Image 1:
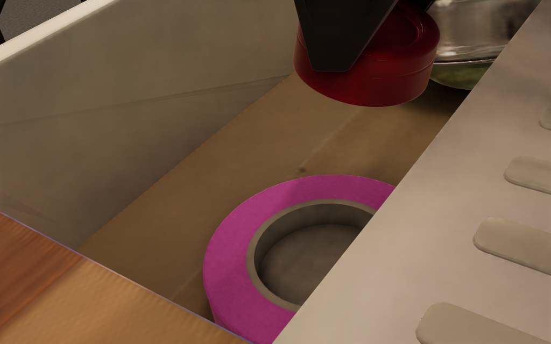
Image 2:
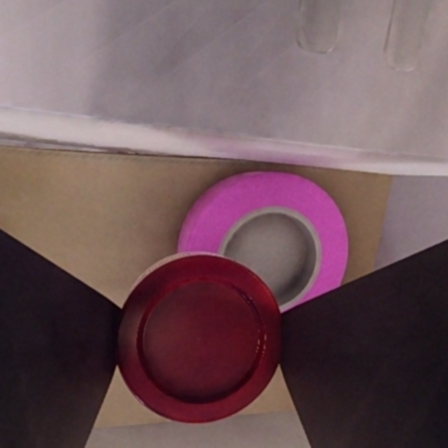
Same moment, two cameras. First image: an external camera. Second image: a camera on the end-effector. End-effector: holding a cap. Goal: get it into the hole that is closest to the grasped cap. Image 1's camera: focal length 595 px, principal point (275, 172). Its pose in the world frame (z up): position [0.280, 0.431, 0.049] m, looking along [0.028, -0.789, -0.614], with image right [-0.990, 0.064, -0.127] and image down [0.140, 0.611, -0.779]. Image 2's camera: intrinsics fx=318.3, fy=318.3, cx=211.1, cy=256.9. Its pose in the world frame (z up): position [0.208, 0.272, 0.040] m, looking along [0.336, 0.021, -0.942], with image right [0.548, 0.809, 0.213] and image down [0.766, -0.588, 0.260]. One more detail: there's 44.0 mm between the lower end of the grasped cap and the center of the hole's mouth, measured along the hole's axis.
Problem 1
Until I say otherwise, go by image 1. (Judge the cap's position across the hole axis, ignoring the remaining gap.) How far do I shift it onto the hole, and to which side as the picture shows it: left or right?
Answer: 15.9 mm to the left

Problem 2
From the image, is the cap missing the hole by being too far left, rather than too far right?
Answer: No

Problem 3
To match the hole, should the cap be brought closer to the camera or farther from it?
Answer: Closer

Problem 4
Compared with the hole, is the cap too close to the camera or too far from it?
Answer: Too far

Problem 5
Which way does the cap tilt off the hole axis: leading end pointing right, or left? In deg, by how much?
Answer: Left, 13 degrees

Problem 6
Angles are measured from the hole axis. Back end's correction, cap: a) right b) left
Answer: b

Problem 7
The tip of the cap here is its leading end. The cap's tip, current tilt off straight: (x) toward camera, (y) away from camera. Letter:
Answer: y

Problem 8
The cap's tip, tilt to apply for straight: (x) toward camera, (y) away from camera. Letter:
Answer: x
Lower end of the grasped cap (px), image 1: (360, 67)
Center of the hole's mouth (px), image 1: (324, 251)
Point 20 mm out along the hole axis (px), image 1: (319, 205)
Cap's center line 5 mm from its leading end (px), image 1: (363, 53)
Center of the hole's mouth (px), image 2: (270, 262)
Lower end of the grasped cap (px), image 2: (195, 324)
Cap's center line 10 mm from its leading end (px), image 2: (199, 333)
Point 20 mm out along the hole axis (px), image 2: (290, 276)
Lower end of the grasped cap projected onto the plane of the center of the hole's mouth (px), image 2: (178, 278)
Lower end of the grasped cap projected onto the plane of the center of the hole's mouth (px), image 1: (364, 171)
